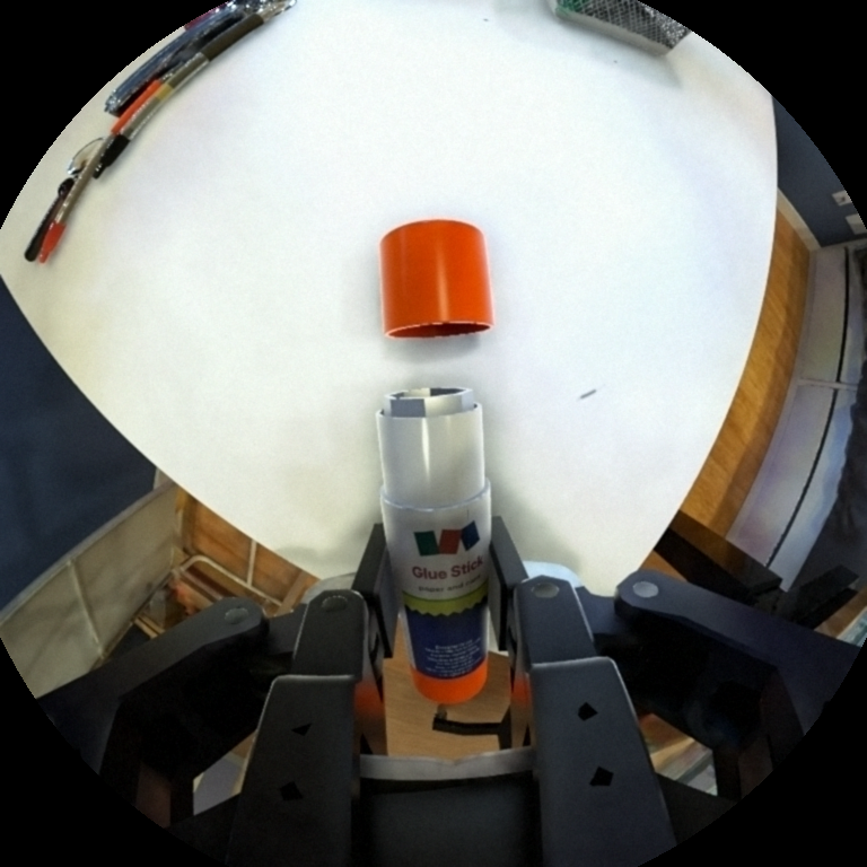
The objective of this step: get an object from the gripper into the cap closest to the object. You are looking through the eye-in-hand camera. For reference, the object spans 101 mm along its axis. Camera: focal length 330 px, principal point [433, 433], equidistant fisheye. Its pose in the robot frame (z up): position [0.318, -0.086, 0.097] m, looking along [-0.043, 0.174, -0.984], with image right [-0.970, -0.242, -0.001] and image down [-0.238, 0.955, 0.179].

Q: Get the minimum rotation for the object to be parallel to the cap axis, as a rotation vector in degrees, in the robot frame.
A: [3, 1, 0]
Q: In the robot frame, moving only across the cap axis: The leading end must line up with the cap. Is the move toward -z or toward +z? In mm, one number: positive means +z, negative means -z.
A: -6.8
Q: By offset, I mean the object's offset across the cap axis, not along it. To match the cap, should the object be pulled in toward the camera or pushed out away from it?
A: Pushed out
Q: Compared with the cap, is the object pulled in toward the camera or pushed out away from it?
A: Pulled in
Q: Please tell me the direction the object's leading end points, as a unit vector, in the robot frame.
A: [0.31, -0.95, 0.05]
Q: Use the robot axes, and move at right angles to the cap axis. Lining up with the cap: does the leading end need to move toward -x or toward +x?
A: -x
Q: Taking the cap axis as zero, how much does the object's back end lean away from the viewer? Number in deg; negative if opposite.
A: 3
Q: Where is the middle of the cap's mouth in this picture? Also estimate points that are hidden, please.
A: [439, 331]
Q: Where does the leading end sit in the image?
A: [427, 392]
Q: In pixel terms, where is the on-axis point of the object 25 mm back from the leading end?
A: [435, 493]
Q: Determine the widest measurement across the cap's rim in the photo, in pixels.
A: 103
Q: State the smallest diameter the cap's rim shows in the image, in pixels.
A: 13
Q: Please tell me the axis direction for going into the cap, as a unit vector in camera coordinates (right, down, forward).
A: [-0.07, -0.98, -0.18]
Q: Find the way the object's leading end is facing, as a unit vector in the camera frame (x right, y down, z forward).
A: [-0.07, -0.97, -0.23]
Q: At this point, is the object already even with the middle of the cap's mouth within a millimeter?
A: no
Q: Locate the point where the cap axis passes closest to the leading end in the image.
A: [443, 389]
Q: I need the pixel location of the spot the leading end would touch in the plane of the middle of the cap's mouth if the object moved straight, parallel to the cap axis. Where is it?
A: [422, 328]
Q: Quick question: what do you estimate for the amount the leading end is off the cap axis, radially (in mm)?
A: 7.9
